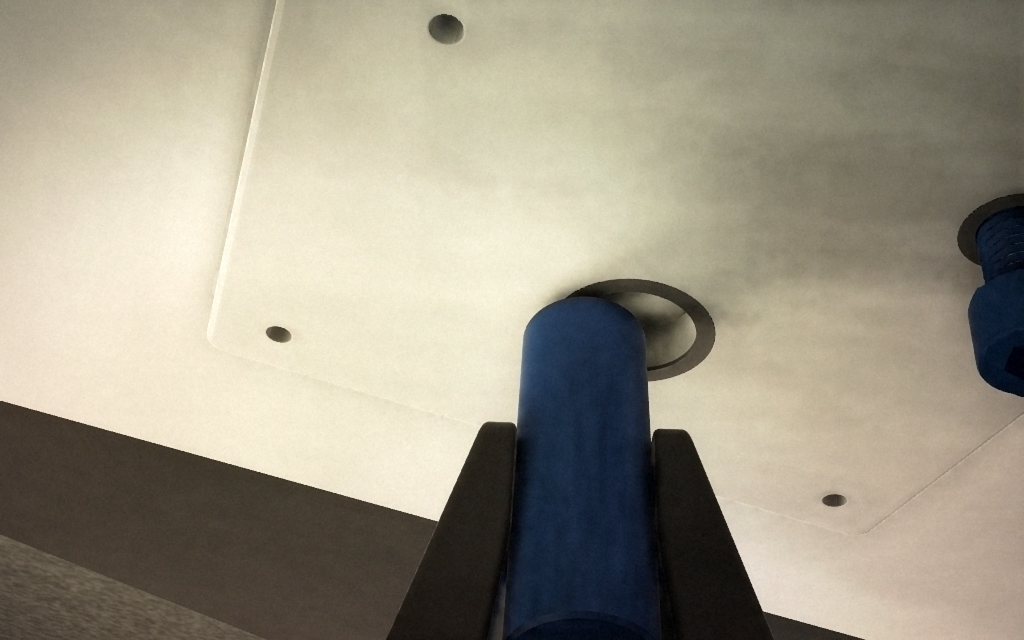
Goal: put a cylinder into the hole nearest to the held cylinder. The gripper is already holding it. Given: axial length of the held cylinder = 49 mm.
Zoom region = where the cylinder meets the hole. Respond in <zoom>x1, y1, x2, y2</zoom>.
<zoom>270, 70, 840, 640</zoom>
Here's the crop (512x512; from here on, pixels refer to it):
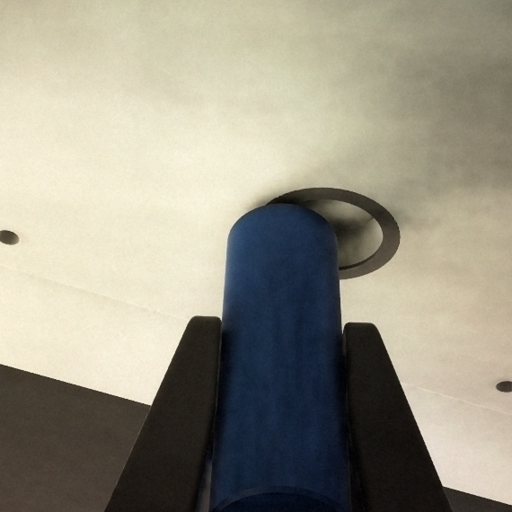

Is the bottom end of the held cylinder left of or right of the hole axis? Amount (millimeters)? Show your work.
Leading end at [282, 243], hole at [325, 236]
Gap along the axis ≈ 2.6 mm
Pushed straight in, it lands at [283, 230]
Its miss has a component of 42.5 px left
Scale that way ≈ 6.64 px/mm
Offset = 42.5 / 6.64 = 6.4 mm
=> left, 6.4 mm

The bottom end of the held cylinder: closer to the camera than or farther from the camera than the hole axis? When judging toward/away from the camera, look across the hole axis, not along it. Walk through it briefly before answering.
Leading end at [282, 243], hole at [325, 236]
Gap along the axis ≈ 2.6 mm
Pushed straight in, it lands at [283, 230]
Its miss has a component of 2.6 px closer to the camera
Scale that way ≈ 4.16 px/mm
Offset = 2.6 / 4.16 = 0.6 mm
=> closer

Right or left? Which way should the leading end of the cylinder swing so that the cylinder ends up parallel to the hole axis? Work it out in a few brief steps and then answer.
Leading end at [282, 243]
30 mm back along its center line: [280, 400]
If it were straight, that would be at [263, 422]
The difference has a component of 16.2 px right
At about 7.76 px/mm, that's 16.2 / 7.76 = 2.1 mm
Its back end leans asin(2.1 / 30) = 4° that way, so its leading end points left
=> right

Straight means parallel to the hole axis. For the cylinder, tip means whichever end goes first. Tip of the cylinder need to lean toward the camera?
Yes

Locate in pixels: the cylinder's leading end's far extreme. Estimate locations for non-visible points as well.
[279, 283]

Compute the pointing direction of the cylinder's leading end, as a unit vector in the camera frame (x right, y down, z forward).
[0.05, -0.65, 0.76]
